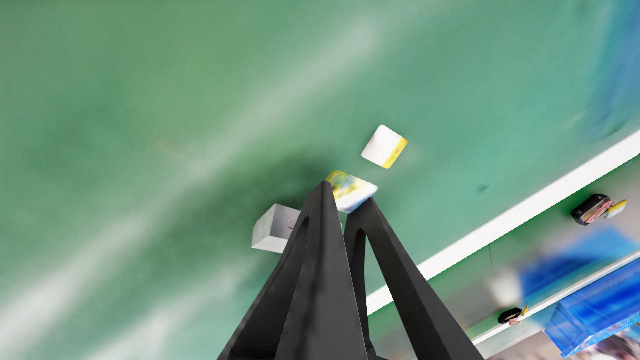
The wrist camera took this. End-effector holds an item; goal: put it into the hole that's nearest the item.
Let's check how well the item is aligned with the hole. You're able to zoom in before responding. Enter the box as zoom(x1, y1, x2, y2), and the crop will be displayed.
zoom(270, 140, 400, 270)
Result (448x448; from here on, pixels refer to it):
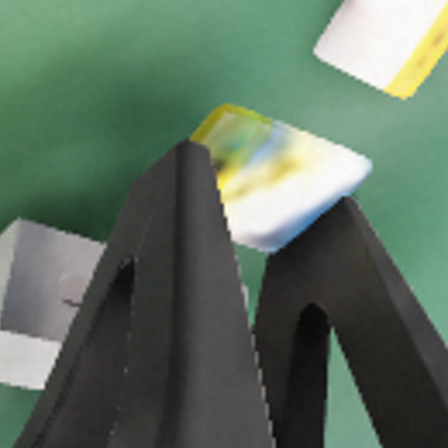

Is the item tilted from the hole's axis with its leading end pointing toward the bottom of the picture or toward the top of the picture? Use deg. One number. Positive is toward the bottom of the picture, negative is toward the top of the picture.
+11

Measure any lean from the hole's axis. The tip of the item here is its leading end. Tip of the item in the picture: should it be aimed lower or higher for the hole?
higher

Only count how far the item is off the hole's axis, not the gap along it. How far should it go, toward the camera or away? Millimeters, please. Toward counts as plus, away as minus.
+4.4 mm

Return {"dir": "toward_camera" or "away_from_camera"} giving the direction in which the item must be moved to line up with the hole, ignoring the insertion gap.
{"dir": "toward_camera"}

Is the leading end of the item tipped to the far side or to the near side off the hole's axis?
Near side

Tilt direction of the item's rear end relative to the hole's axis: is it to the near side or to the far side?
Far side

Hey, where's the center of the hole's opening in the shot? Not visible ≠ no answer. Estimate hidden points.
(131, 304)

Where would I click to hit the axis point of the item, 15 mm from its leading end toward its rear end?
(270, 168)

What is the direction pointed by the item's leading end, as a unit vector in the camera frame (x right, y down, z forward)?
[-0.50, 0.62, 0.61]

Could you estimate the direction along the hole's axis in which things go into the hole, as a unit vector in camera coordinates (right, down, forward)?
[-0.53, 0.44, 0.73]

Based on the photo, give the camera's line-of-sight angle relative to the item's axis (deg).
49

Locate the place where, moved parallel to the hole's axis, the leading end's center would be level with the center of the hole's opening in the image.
(139, 271)

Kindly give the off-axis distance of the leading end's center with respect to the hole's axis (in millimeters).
6.0
